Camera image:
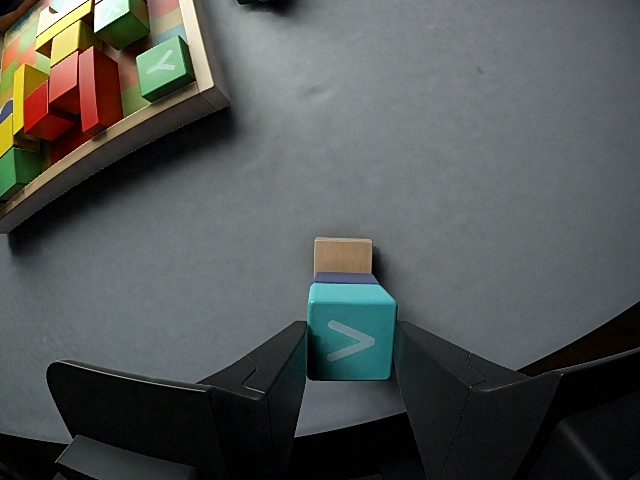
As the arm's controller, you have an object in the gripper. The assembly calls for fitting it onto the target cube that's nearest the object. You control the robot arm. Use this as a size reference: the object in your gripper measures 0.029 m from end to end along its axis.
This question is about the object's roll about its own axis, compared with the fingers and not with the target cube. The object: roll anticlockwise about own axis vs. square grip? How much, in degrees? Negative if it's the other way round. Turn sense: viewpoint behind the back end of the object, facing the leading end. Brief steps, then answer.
Across its leading end, its midline runs from (309, 317) to (380, 318)
Square in the fingers, that would run from (309, 317) to (380, 317)
So it's rolled about 1° clockwise
Answer: -1
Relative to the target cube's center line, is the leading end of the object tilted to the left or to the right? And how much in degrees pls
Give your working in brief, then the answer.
Leading end at (345, 318)
20 mm back along its center line: (349, 334)
If it were straight, that would be at (346, 334)
The difference has a component of 3.0 px to the right
At about 2.85 px/mm, that's 3.0 / 2.85 = 1.1 mm
Its back end leans asin(1.1 / 20) = 3° that way, so its leading end points to the left
Answer: 3° left
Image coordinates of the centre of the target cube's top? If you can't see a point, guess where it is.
(344, 316)
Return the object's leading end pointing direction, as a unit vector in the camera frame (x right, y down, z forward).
[0.00, -0.05, 1.00]
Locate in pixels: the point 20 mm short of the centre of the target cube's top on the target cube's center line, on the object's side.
(345, 332)
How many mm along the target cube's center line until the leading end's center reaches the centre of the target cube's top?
3.0 mm
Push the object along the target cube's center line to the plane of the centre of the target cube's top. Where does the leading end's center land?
(344, 316)
